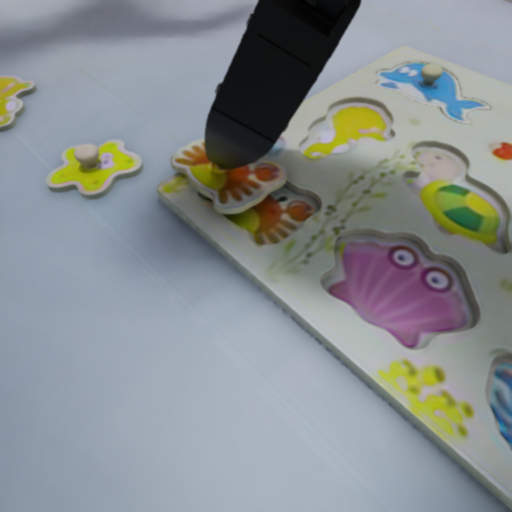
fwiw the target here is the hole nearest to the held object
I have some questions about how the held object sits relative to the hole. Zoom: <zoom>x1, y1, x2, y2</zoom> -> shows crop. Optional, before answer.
<zoom>100, 100, 390, 390</zoom>
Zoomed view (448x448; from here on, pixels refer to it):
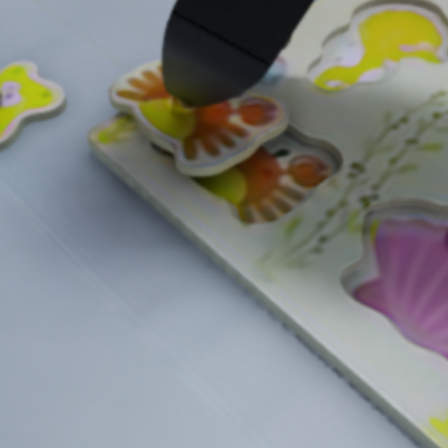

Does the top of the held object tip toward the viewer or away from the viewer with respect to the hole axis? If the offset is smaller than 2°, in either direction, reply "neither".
neither

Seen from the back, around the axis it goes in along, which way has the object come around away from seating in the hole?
Clockwise

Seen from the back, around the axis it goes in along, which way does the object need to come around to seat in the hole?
Counterclockwise

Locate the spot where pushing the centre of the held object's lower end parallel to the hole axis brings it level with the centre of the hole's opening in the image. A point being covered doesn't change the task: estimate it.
(198, 115)

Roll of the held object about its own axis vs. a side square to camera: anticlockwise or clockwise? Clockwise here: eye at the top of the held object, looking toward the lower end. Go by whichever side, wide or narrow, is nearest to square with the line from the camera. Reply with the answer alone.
Anticlockwise

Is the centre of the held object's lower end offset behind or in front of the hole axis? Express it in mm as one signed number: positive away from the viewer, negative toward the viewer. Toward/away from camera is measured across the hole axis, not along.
+17.9

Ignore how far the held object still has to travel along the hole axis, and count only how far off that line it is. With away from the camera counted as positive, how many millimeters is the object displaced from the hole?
17.9 mm

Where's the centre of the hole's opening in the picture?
(245, 148)

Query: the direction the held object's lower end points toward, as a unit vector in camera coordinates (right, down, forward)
[0.03, 0.62, 0.78]

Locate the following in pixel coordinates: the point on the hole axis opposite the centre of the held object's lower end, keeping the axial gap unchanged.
(245, 142)

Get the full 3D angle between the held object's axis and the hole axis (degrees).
0.1°
